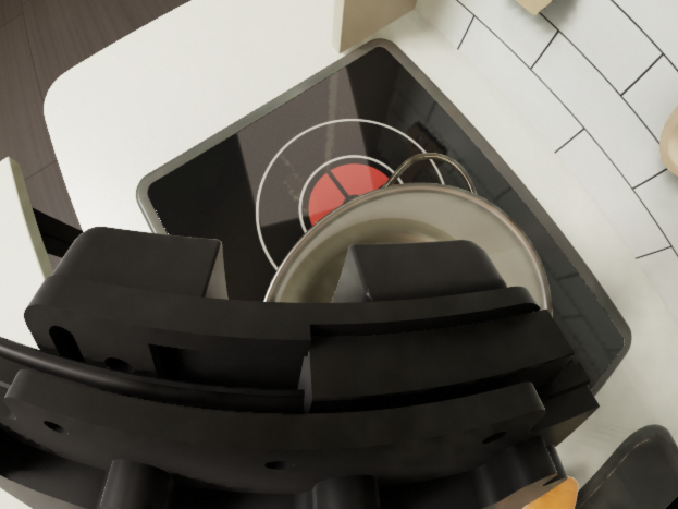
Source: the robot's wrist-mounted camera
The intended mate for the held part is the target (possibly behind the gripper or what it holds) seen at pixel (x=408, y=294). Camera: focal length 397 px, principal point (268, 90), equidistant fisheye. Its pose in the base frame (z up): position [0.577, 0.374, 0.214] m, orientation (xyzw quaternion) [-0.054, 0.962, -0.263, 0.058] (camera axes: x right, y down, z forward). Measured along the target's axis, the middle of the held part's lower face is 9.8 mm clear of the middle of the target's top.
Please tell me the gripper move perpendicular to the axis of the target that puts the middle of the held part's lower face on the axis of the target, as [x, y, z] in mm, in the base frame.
[-13.1, -17.4, 0.0]
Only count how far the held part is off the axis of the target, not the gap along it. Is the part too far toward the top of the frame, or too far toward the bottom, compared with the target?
Too far toward the bottom
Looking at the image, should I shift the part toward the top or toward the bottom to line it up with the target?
Shift it toward the top of the image.
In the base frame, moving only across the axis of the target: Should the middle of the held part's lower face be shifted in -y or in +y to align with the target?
-y
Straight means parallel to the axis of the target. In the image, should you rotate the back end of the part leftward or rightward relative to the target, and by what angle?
Leftward, 5°
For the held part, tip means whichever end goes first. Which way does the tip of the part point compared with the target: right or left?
Left
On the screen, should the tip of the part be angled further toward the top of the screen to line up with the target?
No
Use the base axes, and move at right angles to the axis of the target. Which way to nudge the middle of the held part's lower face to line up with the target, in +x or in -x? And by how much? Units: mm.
-x, 13.1 mm
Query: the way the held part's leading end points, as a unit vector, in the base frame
[0.09, -0.04, -1.00]
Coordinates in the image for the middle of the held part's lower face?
(384, 327)
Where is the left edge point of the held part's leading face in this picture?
(286, 333)
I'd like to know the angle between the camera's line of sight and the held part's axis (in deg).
17°
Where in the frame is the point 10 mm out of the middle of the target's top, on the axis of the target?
(413, 293)
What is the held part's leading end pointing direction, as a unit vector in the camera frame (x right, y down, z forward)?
[0.00, 0.47, 0.88]
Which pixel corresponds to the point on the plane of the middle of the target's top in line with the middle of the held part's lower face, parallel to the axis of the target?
(381, 326)
